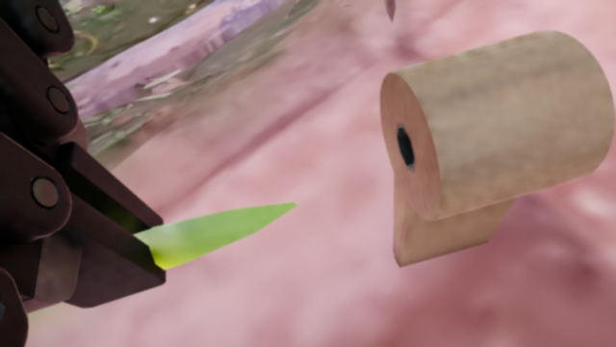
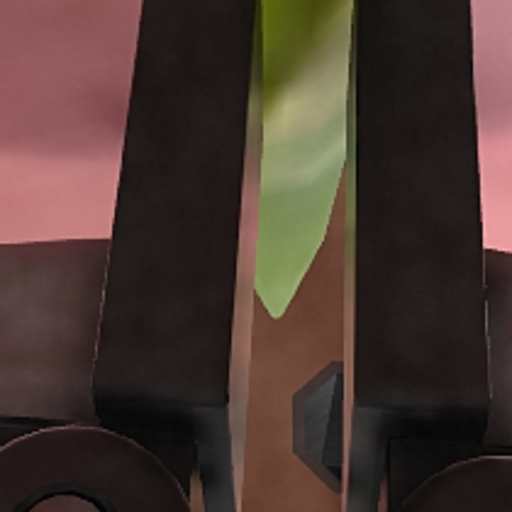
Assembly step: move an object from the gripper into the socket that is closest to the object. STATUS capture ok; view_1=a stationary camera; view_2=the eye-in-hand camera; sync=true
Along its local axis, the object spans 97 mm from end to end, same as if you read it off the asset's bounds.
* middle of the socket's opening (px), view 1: (405, 147)
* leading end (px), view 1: (297, 204)
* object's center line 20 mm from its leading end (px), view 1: (223, 227)
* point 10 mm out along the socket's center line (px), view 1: (371, 157)
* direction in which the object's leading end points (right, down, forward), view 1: [0.95, -0.30, 0.01]
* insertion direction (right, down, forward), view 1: [0.96, -0.27, 0.02]
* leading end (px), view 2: (275, 314)
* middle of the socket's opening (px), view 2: (357, 426)
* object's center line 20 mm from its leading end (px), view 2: (281, 200)
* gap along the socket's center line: 33.6 mm
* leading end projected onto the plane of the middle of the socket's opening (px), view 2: (262, 449)
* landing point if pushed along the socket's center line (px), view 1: (421, 169)

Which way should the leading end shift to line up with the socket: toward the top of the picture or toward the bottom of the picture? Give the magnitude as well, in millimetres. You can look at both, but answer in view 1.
up, 6.9 mm

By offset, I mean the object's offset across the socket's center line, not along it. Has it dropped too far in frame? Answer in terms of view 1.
Yes

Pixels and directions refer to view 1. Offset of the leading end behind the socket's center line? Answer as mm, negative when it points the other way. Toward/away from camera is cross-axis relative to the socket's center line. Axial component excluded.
-8.0

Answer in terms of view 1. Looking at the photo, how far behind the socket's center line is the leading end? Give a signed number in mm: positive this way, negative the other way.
-8.0

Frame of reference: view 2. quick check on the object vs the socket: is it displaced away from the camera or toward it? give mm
toward the camera, 4.4 mm

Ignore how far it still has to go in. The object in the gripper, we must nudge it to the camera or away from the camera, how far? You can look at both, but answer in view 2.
Away from the camera, 4.4 mm.

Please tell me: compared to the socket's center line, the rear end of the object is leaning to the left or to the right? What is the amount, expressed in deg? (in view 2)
left, 1°
